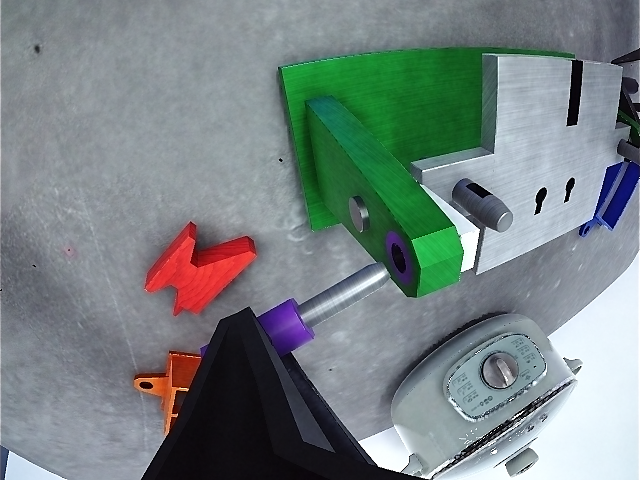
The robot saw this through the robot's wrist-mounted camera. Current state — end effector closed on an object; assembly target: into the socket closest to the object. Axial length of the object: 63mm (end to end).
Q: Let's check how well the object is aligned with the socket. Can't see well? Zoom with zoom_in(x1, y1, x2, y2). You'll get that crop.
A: zoom_in(270, 200, 440, 370)
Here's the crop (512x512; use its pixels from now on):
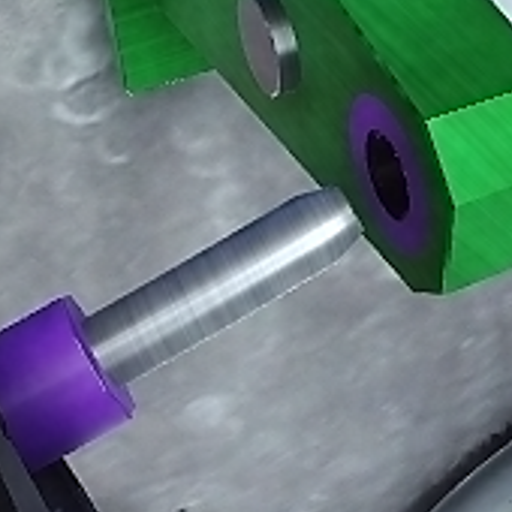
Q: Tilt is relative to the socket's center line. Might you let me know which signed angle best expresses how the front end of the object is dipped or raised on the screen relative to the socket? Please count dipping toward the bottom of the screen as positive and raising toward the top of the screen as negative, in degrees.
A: -12°
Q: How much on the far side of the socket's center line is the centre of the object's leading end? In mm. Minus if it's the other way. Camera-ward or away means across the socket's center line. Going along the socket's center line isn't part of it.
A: -2.9
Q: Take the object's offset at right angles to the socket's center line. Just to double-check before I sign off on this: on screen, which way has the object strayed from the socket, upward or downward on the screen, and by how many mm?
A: Downward, 2.0 mm
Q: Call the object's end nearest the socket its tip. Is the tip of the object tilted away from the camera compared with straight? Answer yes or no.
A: no
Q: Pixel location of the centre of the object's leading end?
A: [349, 209]
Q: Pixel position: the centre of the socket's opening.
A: [387, 175]
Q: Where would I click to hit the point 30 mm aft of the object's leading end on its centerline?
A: [92, 359]
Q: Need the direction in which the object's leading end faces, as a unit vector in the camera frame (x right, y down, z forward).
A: [0.86, -0.50, 0.02]
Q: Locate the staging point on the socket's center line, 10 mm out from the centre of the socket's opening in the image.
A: [301, 204]
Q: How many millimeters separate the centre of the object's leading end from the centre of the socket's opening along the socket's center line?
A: 6.1 mm
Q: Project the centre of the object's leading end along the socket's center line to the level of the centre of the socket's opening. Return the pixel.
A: [402, 190]
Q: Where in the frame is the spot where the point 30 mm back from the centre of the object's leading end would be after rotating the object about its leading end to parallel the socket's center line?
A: [63, 303]
